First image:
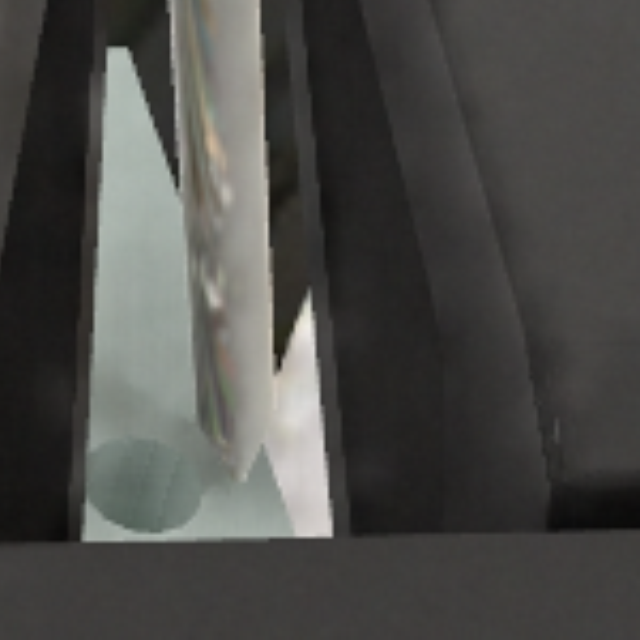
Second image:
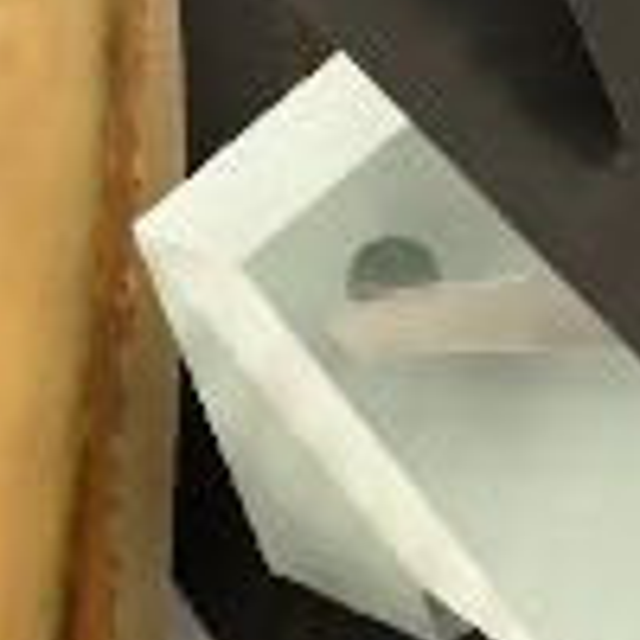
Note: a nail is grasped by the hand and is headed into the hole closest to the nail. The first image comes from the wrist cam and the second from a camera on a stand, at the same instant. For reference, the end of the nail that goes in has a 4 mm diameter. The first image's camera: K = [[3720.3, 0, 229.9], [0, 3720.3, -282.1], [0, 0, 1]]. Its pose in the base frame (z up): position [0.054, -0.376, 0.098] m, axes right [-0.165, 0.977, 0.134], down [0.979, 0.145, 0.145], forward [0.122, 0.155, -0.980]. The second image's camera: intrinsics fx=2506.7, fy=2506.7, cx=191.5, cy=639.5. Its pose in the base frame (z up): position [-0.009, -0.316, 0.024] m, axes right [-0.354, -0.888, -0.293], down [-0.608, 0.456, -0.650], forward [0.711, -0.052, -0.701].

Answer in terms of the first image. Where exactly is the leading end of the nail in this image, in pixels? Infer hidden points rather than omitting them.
[238, 477]
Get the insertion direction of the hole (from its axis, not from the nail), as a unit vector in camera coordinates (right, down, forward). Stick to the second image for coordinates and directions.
[-0.16, -0.21, 0.96]
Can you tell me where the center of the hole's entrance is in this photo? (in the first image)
[142, 484]
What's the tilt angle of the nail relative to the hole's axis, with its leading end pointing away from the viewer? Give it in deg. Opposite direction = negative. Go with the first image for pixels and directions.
4.0
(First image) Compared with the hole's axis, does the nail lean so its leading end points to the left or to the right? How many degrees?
Right, 13.5°
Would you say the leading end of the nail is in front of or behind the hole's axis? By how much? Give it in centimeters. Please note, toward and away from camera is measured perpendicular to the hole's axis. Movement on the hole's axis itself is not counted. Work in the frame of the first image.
Behind, 0.19 cm
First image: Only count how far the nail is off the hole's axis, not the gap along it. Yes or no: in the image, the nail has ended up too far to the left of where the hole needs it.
No
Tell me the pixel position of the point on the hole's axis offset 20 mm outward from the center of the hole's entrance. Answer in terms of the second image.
[478, 308]
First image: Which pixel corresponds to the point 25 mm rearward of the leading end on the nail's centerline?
[220, 115]
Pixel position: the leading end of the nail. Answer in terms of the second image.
[333, 326]
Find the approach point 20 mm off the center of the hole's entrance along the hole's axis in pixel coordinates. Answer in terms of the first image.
[226, 200]
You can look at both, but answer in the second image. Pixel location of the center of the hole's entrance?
[393, 283]
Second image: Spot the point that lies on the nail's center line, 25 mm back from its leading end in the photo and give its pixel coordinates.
[527, 312]
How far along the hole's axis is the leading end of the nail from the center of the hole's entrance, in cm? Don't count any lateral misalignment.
0.06 cm
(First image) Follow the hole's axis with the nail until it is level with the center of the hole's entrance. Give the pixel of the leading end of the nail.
[235, 484]
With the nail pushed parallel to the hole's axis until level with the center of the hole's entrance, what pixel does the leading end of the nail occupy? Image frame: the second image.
[331, 326]
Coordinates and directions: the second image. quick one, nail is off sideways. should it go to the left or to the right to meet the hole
to the right
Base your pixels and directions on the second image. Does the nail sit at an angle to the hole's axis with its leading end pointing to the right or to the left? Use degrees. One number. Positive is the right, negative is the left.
-12.5
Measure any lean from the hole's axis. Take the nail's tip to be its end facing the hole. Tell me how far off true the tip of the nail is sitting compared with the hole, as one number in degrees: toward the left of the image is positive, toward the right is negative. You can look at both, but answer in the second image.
12.5°
